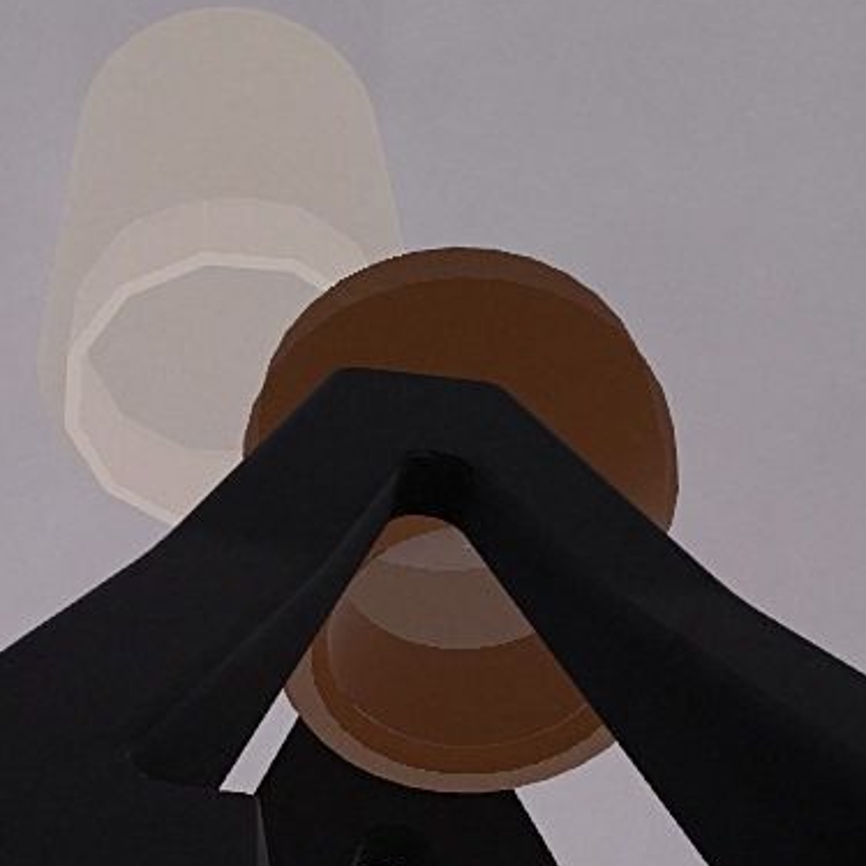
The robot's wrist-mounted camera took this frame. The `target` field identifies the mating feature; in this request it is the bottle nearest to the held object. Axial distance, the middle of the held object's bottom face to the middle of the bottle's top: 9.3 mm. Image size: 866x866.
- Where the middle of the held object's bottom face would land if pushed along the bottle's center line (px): (443,368)
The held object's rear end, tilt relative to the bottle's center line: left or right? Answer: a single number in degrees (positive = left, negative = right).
5
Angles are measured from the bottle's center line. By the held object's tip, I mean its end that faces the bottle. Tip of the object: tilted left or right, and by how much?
Right by 5°
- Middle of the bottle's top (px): (234,401)
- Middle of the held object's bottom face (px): (455,418)
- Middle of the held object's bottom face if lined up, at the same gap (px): (235,452)
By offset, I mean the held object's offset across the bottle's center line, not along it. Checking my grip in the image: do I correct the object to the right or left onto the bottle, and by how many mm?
Left, 21.8 mm
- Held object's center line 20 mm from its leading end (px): (467,546)
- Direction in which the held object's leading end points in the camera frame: [-0.05, -0.51, 0.86]
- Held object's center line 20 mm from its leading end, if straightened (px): (485,545)
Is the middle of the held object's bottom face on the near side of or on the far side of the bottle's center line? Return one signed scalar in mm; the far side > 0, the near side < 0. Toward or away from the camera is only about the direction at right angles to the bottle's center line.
-0.6
